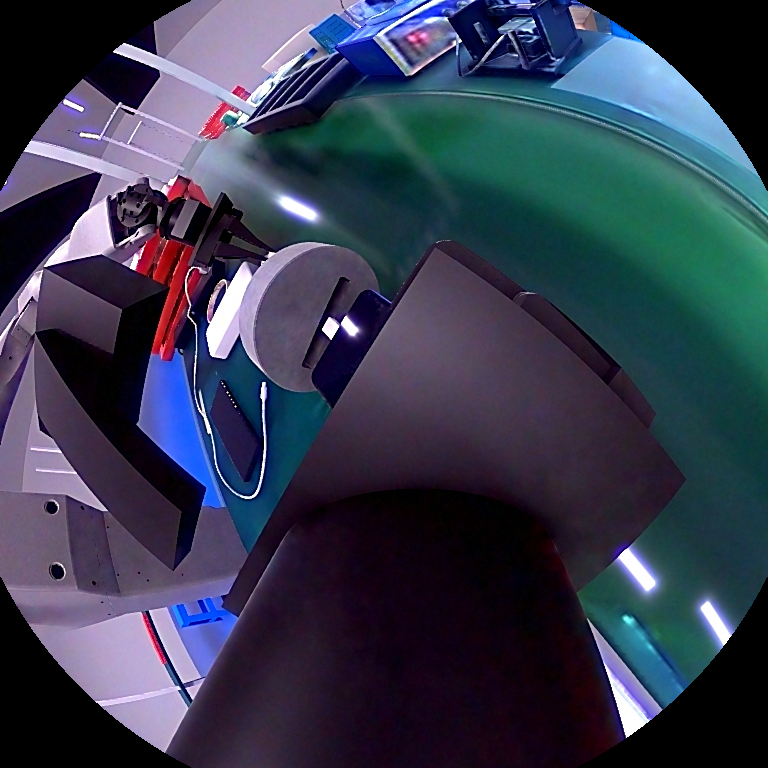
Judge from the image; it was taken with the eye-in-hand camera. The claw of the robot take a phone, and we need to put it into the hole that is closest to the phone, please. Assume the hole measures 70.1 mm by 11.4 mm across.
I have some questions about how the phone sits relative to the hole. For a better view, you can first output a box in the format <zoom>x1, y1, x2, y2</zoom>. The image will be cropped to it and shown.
<zoom>240, 230, 410, 400</zoom>
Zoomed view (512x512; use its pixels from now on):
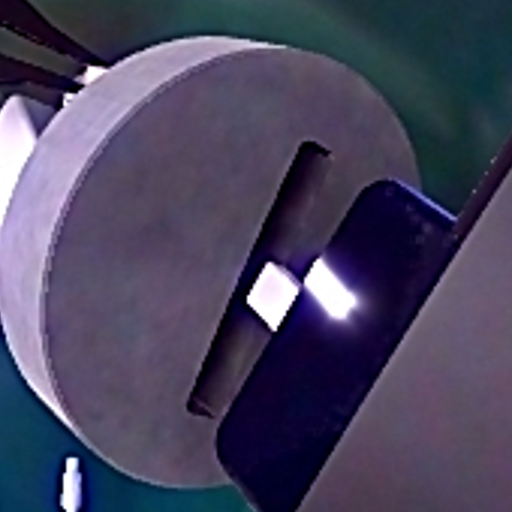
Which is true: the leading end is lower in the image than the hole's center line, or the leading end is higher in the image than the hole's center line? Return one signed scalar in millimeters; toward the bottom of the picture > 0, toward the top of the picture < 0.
-0.3
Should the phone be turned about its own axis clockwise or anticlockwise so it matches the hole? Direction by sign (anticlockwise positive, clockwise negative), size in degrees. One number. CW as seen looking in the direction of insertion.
+0.1
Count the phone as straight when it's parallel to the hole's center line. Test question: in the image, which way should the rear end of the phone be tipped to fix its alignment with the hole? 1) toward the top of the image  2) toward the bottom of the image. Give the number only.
1
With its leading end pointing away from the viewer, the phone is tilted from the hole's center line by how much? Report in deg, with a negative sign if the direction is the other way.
+2.7
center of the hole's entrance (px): [258, 281]
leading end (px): [264, 283]
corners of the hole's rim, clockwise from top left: [304, 136], [336, 154], [218, 419], [182, 412]
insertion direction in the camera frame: [-0.70, -0.44, 0.56]
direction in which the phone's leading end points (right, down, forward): [-0.58, -0.59, 0.57]
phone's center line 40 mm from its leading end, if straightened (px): [378, 343]
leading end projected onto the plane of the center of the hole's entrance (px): [258, 280]
